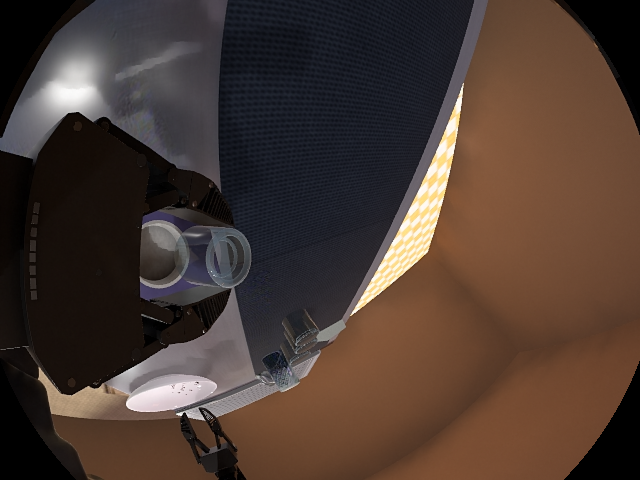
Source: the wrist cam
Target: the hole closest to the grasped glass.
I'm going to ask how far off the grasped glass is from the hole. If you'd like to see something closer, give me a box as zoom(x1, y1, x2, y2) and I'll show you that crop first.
zoom(130, 170, 320, 360)
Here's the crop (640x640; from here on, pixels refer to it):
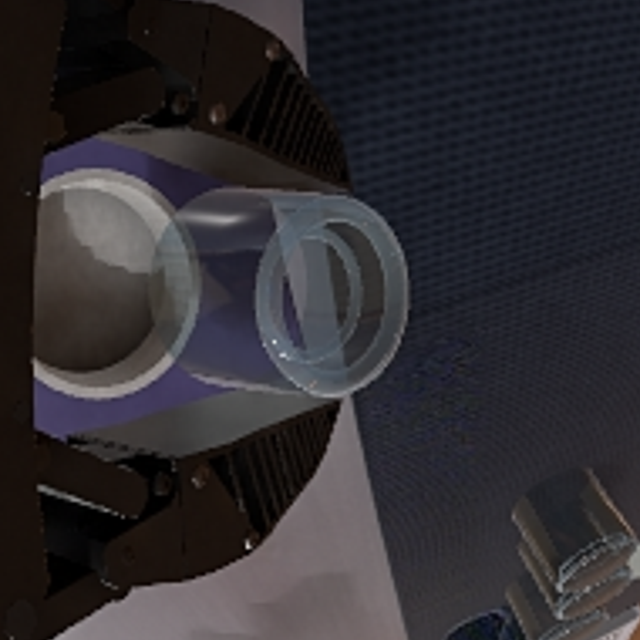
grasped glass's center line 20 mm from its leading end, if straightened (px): [262, 290]
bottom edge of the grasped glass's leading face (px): [223, 385]
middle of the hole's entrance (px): [98, 284]
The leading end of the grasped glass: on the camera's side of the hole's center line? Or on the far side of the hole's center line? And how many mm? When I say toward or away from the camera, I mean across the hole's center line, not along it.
33 mm to the far side
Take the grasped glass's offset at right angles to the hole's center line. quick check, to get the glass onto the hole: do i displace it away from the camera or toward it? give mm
toward the camera, 33 mm
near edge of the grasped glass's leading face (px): [149, 272]
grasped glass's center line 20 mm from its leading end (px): [279, 291]
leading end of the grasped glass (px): [233, 287]
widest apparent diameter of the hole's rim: 208 px
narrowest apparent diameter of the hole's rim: 188 px
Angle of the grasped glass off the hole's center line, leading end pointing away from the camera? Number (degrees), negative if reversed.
-13
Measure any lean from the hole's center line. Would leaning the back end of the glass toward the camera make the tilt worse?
No
